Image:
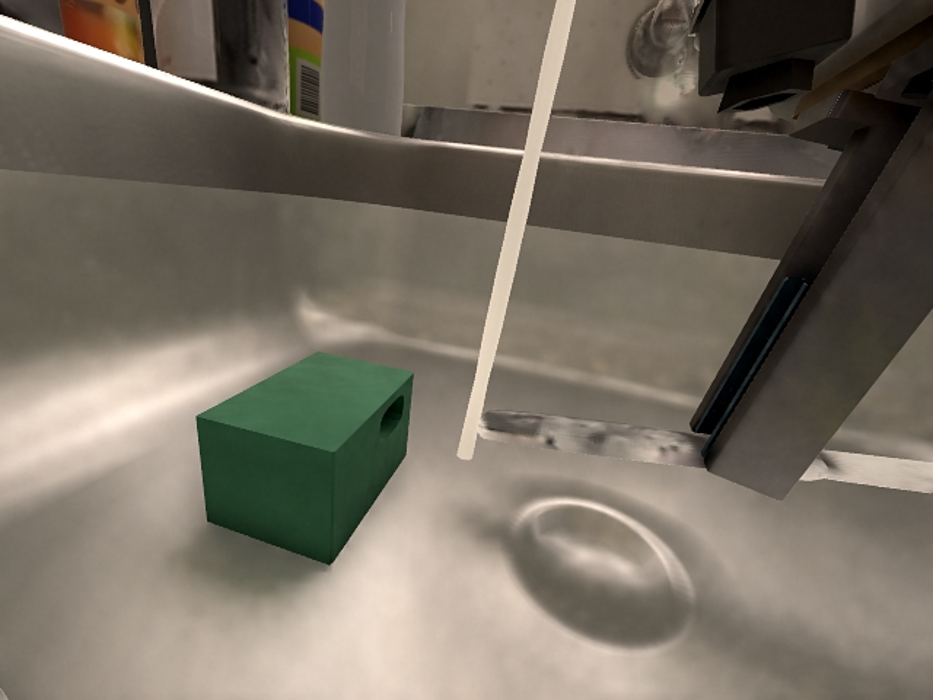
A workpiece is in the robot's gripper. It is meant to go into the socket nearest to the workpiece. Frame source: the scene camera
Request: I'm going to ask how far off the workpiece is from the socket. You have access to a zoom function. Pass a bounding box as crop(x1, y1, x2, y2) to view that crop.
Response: crop(350, 190, 730, 570)
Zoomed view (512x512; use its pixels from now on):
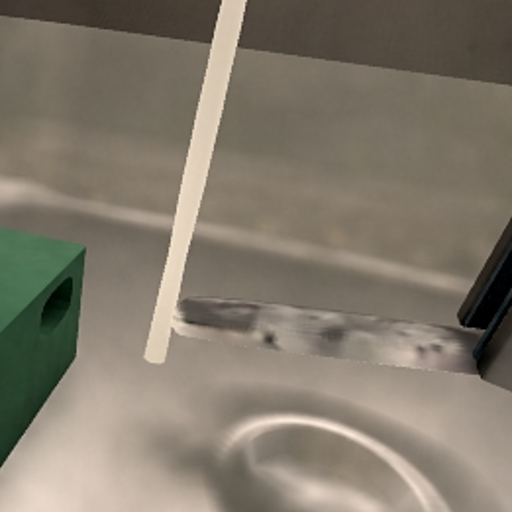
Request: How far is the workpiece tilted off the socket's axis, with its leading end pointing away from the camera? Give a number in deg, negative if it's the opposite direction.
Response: 10
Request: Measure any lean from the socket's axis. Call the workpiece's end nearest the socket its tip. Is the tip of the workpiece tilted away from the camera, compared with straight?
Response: Yes
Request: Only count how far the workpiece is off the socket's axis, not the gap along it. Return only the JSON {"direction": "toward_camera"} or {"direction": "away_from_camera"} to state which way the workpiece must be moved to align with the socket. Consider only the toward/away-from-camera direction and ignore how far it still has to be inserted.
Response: {"direction": "toward_camera"}
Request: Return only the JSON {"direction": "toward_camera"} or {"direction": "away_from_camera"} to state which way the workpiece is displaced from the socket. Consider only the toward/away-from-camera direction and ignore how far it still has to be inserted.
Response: {"direction": "away_from_camera"}
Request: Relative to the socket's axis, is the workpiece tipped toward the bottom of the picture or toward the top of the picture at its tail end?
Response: up
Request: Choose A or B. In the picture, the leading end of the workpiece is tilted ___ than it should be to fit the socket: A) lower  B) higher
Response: A
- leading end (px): (176, 313)
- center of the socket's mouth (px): (57, 307)
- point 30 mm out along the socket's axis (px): (169, 333)
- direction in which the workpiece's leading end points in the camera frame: [-0.95, -0.07, 0.32]
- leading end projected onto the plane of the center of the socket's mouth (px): (73, 289)
